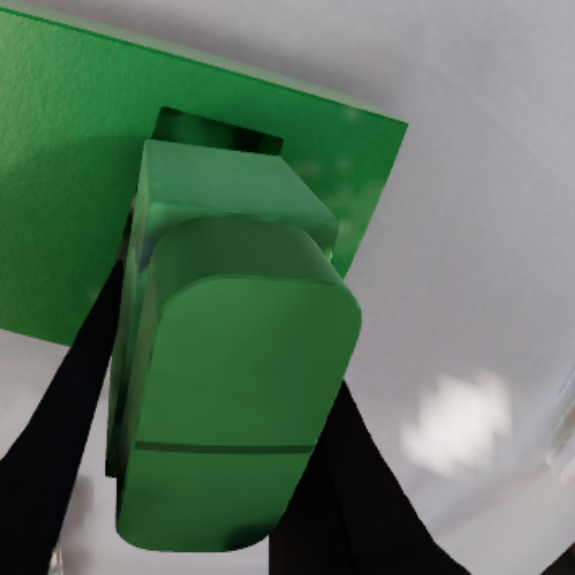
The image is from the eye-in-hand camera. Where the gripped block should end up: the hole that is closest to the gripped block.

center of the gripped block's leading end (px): (191, 272)
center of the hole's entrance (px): (186, 235)
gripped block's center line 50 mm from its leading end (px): (221, 418)
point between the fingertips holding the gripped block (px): (203, 282)
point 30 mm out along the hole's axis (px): (197, 301)

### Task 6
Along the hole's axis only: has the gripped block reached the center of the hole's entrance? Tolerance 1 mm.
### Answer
no
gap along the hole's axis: 15 mm
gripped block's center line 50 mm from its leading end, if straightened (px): (217, 429)
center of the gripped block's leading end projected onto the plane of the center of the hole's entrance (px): (186, 244)

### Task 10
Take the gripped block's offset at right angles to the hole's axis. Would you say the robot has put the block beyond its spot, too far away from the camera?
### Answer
Yes

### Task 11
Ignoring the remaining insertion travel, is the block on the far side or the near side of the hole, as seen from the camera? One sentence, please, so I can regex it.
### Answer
It is on the far side.

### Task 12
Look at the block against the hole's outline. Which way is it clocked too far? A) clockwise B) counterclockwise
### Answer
B

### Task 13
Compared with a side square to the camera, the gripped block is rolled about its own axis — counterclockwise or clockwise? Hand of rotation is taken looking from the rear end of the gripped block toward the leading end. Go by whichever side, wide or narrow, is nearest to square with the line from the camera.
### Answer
clockwise

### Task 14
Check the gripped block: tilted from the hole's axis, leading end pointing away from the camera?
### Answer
yes

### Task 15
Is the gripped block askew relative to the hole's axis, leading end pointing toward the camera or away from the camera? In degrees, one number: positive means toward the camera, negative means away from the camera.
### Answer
-3
